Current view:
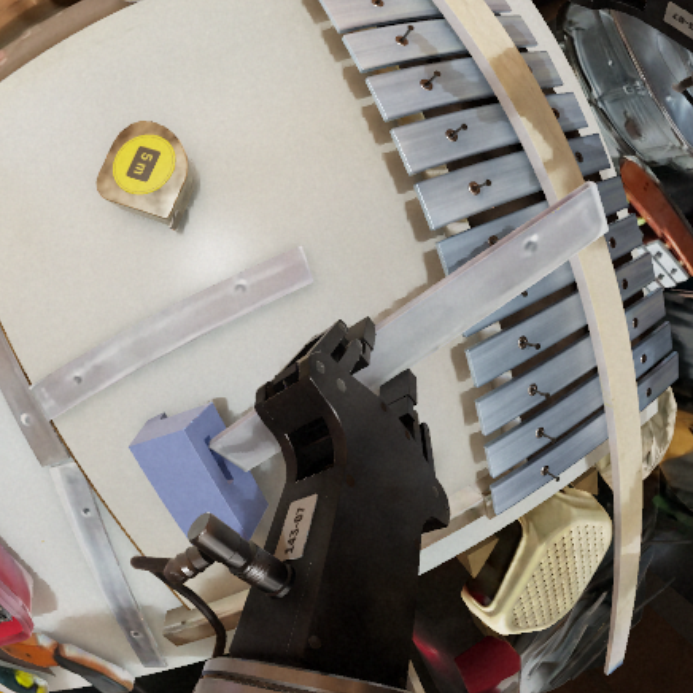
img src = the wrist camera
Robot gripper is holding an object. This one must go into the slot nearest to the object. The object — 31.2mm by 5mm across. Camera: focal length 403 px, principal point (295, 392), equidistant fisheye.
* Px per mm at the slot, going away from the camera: 1.0
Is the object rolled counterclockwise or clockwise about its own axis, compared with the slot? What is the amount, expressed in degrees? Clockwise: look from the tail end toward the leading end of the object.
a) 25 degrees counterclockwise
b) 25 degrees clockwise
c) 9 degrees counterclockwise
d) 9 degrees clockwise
a
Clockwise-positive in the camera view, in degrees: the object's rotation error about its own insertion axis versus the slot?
-25°
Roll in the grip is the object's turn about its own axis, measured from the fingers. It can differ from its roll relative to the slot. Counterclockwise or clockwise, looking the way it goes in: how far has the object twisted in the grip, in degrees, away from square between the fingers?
counterclockwise, 14 degrees
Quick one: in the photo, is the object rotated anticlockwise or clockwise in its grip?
It's rotated anticlockwise in its grip.
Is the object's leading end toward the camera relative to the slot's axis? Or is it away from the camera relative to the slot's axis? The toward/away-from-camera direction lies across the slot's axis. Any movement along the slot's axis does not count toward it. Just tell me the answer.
Away
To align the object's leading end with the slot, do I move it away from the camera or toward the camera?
Toward
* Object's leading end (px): (227, 457)
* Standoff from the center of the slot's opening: 3.8 mm
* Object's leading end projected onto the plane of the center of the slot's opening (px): (222, 458)
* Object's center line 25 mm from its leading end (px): (257, 438)
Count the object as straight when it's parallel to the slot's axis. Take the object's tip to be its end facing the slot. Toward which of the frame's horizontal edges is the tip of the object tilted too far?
Toward the bottom edge
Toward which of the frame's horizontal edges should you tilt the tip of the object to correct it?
Toward the top edge
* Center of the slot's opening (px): (219, 460)
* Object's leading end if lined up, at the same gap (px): (224, 459)
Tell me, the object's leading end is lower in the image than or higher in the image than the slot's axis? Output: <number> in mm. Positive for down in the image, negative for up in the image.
-0.5
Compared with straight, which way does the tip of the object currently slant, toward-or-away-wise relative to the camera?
Away from the camera
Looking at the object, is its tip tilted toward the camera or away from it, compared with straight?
away
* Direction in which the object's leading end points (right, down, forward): [-0.75, 0.51, 0.41]
